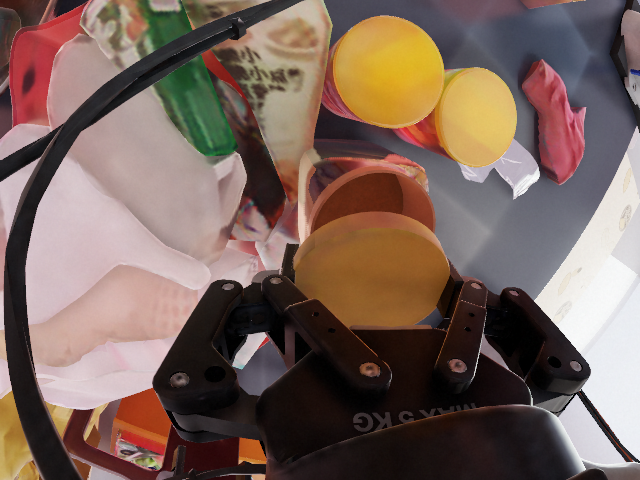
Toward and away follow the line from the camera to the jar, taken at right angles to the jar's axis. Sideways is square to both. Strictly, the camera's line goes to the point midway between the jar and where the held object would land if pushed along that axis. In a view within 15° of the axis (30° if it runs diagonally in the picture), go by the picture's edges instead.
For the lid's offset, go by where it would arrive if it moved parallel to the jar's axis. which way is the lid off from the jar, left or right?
left
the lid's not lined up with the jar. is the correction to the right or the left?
to the right
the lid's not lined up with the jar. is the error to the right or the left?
to the left
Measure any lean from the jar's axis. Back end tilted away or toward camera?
away
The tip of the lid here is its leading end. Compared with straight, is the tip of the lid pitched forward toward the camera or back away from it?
The tip is pitched forward toward the camera.
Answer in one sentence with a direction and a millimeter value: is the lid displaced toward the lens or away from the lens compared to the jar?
It is displaced 6.0 mm away from the lens.
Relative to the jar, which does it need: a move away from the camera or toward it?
toward
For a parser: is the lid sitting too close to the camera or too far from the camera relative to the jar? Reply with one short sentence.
It is too far from the camera.
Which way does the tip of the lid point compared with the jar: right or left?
Right
